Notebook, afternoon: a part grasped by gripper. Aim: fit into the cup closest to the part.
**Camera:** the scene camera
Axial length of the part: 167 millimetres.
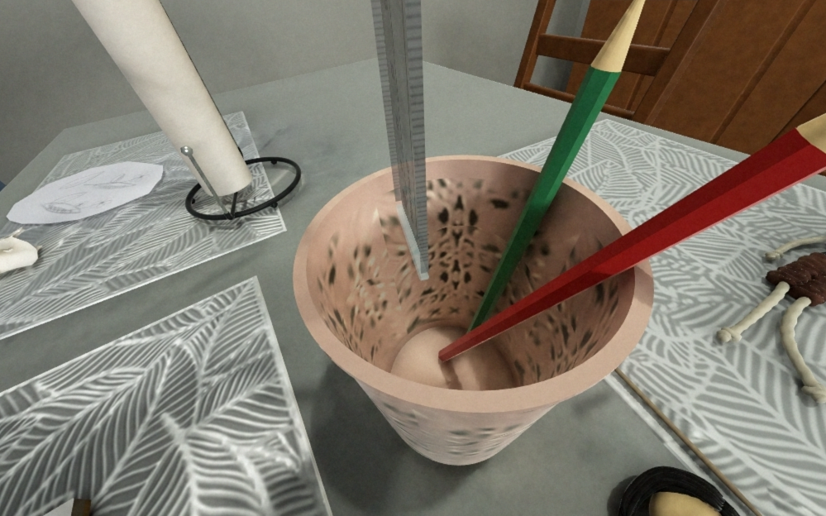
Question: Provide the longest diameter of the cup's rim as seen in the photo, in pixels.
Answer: 329 px
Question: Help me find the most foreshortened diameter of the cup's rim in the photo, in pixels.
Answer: 231 px
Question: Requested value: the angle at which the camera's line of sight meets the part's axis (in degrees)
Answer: 46°
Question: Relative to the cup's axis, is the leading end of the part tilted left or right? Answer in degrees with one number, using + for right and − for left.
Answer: -1
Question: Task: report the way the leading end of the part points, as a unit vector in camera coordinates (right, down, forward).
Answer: [0.07, 0.70, 0.71]
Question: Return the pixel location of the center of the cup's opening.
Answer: (456, 232)
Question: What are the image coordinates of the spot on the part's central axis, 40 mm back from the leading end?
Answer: (396, 75)
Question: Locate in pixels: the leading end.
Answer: (410, 243)
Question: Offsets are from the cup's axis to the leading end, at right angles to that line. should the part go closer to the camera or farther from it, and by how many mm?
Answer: farther from the camera, 5.8 mm
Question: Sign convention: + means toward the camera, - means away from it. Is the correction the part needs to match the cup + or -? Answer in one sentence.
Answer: The correction is -.
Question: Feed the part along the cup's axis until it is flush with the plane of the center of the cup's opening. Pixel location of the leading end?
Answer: (411, 248)
